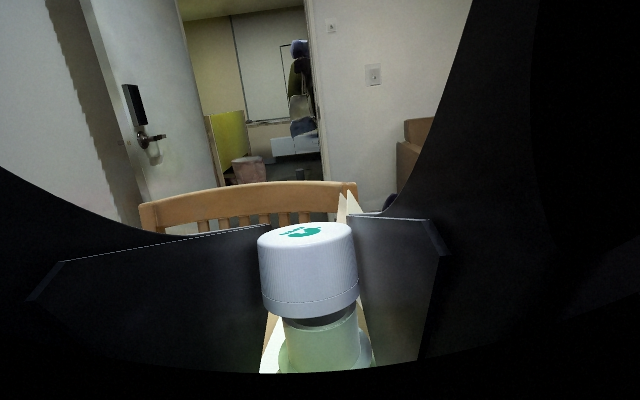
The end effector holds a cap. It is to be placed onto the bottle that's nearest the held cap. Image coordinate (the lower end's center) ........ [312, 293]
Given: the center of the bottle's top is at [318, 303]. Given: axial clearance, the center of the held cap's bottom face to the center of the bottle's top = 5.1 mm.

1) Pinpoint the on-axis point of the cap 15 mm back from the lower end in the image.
[306, 248]

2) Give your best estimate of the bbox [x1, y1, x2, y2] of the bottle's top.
[280, 281, 356, 331]

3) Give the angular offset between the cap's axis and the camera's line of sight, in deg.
66

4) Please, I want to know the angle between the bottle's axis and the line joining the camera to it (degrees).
53

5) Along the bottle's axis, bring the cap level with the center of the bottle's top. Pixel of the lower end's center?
[313, 307]

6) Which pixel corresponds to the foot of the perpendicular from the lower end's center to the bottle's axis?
[316, 290]

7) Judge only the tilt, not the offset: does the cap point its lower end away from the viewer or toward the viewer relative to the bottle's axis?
toward

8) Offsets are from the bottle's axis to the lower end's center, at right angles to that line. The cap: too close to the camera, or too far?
Too close

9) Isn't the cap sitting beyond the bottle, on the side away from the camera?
No
